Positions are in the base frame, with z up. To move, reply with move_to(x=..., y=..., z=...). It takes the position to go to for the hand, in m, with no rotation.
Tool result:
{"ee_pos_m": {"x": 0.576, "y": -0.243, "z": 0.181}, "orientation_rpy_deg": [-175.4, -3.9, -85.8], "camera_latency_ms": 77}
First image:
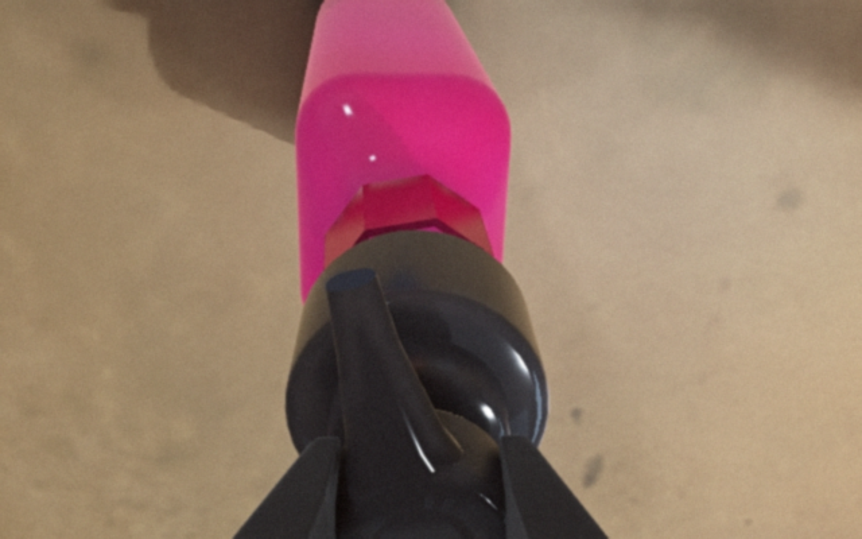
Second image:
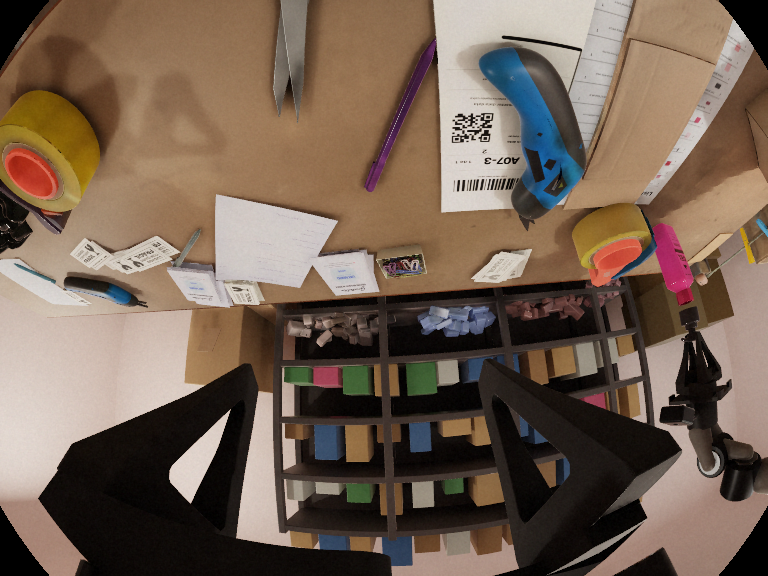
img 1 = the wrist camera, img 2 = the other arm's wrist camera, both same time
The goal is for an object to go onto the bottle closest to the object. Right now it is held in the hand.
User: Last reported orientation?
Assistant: [-175.4, -3.9, -85.8]
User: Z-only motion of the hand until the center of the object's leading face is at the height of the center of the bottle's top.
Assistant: move_to(x=0.576, y=-0.243, z=0.170)
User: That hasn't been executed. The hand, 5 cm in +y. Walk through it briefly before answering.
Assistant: Now at {"x": 0.576, "y": -0.243, "z": 0.181}
Move by {"x": 0.000, "y": 0.050, "z": 0.000}
x: 0.576 + 0.000 = 0.576
y: -0.243 + 0.050 = -0.193
z: 0.181 + 0.000 = 0.181
=> move_to(x=0.576, y=-0.193, z=0.181)
